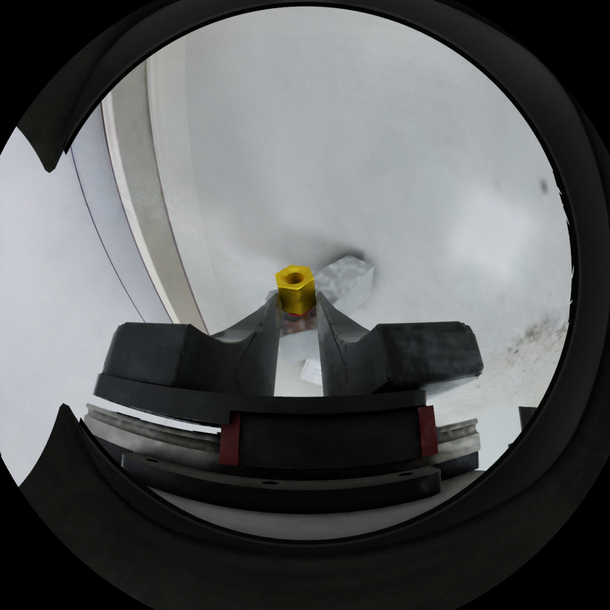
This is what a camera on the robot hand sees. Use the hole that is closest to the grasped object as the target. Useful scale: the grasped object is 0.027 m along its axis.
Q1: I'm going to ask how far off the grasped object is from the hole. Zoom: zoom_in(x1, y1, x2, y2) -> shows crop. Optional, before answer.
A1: zoom_in(250, 240, 350, 340)
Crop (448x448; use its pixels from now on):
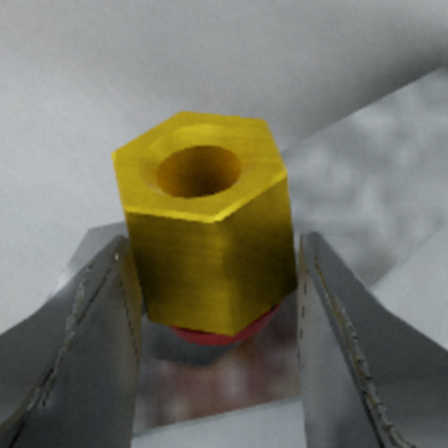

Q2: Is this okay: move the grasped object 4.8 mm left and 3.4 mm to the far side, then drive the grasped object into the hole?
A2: Yes. It's already straight, so go ahead.

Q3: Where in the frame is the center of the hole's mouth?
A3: (188, 303)

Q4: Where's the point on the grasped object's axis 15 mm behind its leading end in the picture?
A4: (207, 227)

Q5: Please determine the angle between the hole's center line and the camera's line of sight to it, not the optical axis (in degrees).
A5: 45

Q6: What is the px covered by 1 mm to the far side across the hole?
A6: 4.6

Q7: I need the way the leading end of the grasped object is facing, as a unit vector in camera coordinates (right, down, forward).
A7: [0.10, 0.70, 0.71]

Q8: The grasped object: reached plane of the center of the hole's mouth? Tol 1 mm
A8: no

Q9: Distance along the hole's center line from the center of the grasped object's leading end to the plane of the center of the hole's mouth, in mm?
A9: 2.8 mm

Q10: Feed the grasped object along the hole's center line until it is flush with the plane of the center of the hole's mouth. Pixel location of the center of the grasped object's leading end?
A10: (221, 314)

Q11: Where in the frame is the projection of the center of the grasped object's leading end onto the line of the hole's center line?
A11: (185, 291)
